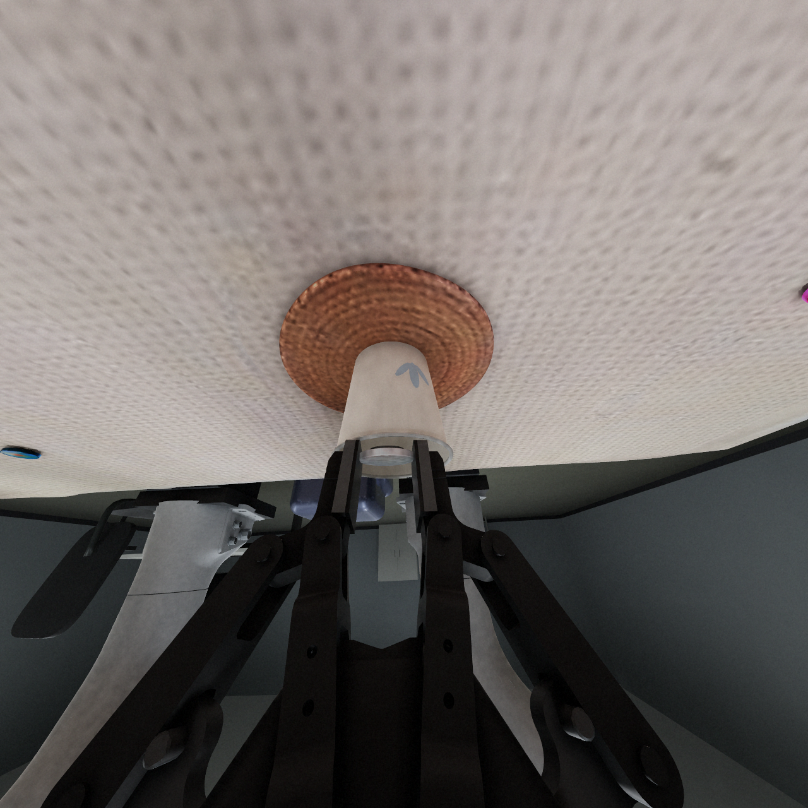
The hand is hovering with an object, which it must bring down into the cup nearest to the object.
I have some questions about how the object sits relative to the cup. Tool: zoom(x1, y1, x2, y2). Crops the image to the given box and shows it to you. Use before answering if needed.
zoom(240, 230, 550, 540)
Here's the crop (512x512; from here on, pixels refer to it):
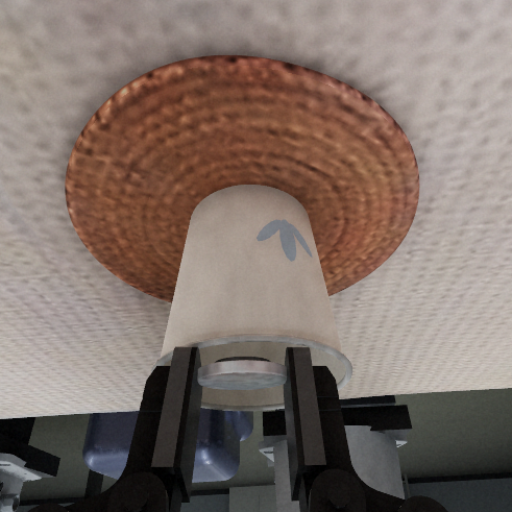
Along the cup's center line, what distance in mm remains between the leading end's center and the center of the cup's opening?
2.4 mm
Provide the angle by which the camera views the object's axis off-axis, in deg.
77
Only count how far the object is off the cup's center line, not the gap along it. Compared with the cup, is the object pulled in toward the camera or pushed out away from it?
Pulled in
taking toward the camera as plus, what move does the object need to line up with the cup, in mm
-24.7 mm
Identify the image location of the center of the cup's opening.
(253, 382)
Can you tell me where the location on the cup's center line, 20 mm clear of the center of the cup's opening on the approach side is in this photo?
(254, 439)
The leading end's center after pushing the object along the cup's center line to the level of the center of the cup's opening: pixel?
(242, 355)
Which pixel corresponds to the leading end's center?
(242, 363)
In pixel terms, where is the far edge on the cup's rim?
(252, 410)
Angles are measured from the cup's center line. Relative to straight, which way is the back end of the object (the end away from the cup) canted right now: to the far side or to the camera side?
Far side
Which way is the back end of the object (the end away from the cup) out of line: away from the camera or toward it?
Away from the camera
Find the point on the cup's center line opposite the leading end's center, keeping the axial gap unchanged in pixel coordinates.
(253, 389)
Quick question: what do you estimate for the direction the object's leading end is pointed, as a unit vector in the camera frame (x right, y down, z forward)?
[-0.03, -0.92, 0.40]
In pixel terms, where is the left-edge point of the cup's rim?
(158, 385)
